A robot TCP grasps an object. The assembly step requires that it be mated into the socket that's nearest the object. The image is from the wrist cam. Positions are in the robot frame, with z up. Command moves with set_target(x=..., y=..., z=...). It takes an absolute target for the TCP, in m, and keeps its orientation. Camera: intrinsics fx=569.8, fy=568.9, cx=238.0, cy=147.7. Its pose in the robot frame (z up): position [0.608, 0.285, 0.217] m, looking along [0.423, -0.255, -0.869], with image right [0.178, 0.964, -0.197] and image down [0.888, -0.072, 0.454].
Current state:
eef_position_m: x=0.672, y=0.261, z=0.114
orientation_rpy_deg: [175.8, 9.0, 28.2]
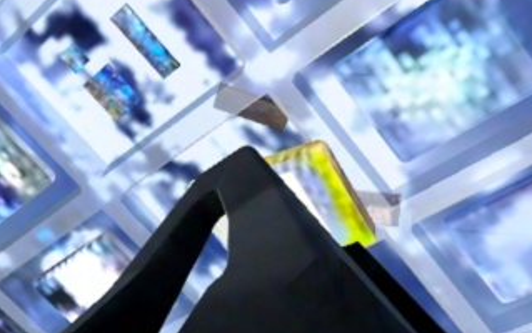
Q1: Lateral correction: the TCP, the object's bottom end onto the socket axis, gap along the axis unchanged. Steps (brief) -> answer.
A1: Now at x=0.672, y=0.261, z=0.114
Move by x=0.004, y=-0.012, z=0.000
x: 0.672 + 0.004 = 0.676
y: 0.261 - 0.012 = 0.249
z: 0.114 + 0.000 = 0.114
Answer: set_target(x=0.676, y=0.249, z=0.114)
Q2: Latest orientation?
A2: [175.8, 9.0, 28.2]
